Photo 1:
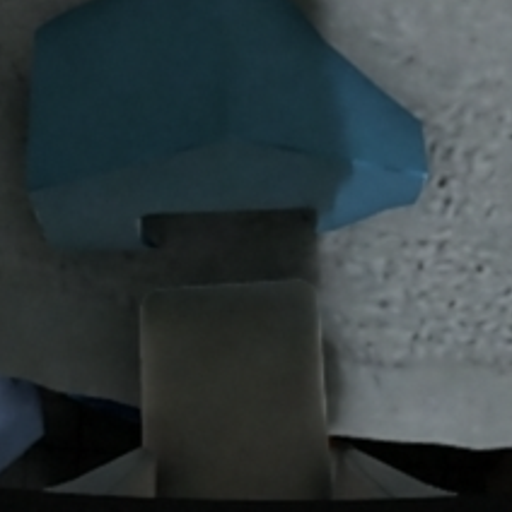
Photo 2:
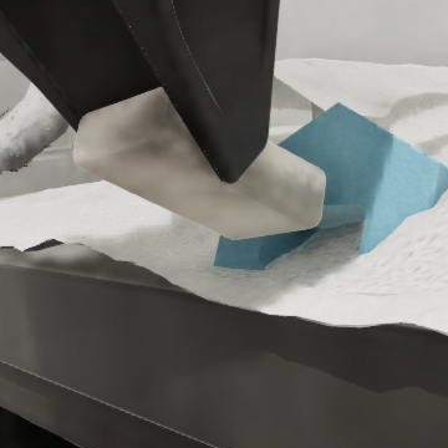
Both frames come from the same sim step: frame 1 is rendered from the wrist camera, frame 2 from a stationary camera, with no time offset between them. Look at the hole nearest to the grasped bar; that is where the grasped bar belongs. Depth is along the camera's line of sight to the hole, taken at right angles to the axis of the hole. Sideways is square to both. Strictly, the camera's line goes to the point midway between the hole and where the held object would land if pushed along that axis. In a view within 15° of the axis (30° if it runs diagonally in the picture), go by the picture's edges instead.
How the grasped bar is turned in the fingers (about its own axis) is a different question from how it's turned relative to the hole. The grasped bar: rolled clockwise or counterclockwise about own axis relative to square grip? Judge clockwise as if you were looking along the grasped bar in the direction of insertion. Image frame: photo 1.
Counterclockwise
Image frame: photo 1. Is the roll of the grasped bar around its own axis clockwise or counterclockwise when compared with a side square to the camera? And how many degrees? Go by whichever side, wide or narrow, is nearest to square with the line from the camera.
6° counterclockwise
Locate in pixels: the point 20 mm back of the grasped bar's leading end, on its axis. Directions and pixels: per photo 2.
(220, 177)
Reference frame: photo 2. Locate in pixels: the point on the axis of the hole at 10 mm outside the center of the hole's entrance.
(282, 224)
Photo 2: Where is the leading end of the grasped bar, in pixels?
(281, 208)
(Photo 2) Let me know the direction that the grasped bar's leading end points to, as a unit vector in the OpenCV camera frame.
[0.68, 0.24, 0.69]
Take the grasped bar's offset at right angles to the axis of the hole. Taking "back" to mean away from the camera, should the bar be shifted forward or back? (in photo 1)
back
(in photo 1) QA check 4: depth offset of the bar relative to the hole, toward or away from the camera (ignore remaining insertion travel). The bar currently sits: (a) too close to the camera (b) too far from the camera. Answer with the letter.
a
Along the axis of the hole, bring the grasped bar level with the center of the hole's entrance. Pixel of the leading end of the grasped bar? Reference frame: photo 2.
(312, 224)
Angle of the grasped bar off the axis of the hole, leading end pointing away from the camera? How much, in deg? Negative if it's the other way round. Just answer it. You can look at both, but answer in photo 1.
0
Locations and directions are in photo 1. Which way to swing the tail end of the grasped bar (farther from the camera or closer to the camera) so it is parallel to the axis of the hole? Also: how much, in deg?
0°
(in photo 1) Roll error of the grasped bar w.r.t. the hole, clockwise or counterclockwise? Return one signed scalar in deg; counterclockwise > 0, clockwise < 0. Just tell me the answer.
7
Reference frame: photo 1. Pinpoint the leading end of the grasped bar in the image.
(230, 292)
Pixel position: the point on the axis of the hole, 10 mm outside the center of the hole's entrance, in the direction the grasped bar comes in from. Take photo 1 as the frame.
(230, 289)
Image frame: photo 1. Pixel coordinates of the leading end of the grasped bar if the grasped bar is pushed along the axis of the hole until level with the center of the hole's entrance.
(227, 221)
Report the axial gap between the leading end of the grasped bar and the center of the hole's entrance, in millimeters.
11.6
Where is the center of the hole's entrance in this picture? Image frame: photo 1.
(227, 229)
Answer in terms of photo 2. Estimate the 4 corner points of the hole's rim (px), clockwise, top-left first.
(269, 206), (368, 204), (354, 273), (256, 268)
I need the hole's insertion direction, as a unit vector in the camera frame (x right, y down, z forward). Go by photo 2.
[0.68, 0.24, 0.69]
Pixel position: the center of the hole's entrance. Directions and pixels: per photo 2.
(309, 238)
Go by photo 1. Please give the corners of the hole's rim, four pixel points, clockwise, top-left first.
(134, 213), (321, 206), (314, 242), (140, 248)
